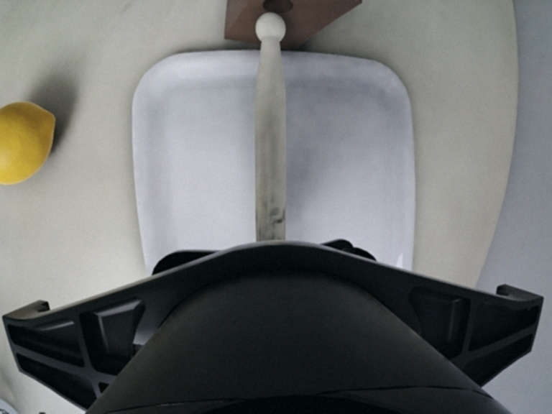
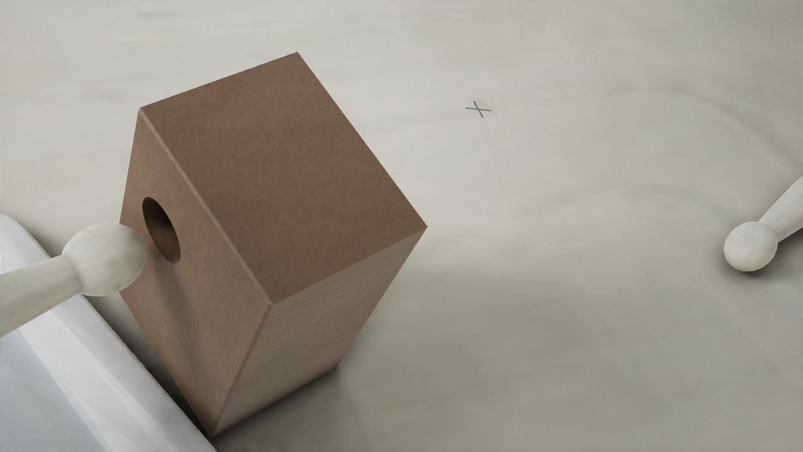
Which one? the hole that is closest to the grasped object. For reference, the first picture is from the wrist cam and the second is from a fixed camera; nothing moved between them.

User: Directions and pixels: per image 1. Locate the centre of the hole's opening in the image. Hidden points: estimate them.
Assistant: (277, 5)

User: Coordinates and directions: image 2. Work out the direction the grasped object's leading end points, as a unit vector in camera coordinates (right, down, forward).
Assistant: [0.76, -0.38, 0.53]

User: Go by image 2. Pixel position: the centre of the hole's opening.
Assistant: (161, 230)

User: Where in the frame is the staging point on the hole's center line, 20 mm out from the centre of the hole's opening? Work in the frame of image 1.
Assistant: (277, 36)

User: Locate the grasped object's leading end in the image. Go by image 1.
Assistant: (270, 14)

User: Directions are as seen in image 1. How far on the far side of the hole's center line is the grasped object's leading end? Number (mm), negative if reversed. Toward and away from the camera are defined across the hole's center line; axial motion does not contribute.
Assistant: +4

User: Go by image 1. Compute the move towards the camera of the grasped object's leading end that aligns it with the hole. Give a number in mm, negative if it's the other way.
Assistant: +4

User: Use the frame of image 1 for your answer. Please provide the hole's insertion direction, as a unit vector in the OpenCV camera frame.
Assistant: [0.01, -0.99, -0.12]

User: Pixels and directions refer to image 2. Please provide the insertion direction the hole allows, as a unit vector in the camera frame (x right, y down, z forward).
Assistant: [0.76, -0.38, 0.53]

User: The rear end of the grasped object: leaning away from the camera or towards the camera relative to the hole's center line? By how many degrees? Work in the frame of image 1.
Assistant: 0 deg

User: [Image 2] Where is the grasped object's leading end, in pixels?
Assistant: (142, 242)

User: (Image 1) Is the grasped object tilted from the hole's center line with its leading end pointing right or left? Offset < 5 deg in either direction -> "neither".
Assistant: neither

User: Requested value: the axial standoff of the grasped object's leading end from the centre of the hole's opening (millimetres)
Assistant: 3

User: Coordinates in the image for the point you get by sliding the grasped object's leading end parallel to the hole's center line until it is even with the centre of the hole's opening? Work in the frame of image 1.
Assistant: (270, 9)

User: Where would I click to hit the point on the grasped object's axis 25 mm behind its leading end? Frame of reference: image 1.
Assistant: (270, 54)

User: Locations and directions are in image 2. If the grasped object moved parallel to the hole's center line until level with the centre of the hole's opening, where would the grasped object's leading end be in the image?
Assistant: (154, 236)

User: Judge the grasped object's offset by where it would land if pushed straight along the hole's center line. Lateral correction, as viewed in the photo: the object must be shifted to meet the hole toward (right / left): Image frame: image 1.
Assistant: Right

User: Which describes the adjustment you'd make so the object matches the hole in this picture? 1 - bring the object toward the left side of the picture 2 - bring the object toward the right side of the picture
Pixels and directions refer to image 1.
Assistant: 2

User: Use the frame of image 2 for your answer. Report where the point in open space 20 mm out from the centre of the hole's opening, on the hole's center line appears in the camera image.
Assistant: (75, 267)

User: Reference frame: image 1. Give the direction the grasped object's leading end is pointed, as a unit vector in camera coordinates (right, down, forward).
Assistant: [0.00, -0.99, -0.12]
